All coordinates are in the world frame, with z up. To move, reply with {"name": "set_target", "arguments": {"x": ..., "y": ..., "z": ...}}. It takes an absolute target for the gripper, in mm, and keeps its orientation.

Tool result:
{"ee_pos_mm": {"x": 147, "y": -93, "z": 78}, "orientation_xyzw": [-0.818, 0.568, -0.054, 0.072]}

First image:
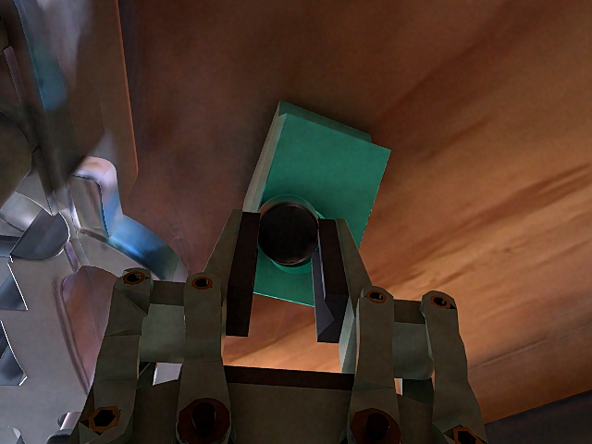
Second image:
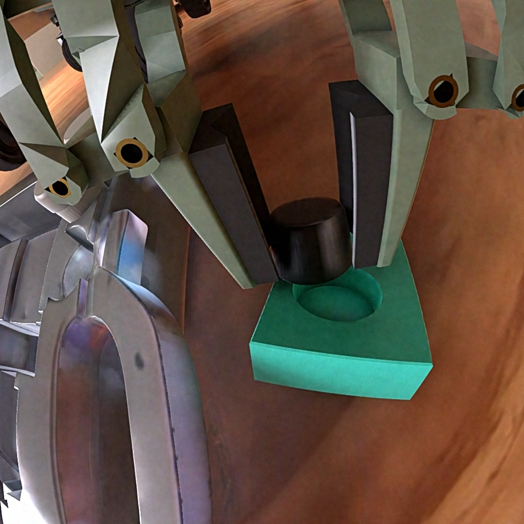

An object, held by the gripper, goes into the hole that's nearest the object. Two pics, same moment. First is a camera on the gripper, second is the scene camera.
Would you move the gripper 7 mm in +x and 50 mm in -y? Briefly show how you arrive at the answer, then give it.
Now at {"x": 147, "y": -93, "z": 78}
Move by {"x": 7, "y": -50, "z": 0}
x: 147 + 7 = 154
y: -93 - 50 = -143
z: 78 + 0 = 78
Answer: {"name": "set_target", "arguments": {"x": 154, "y": -143, "z": 78}}
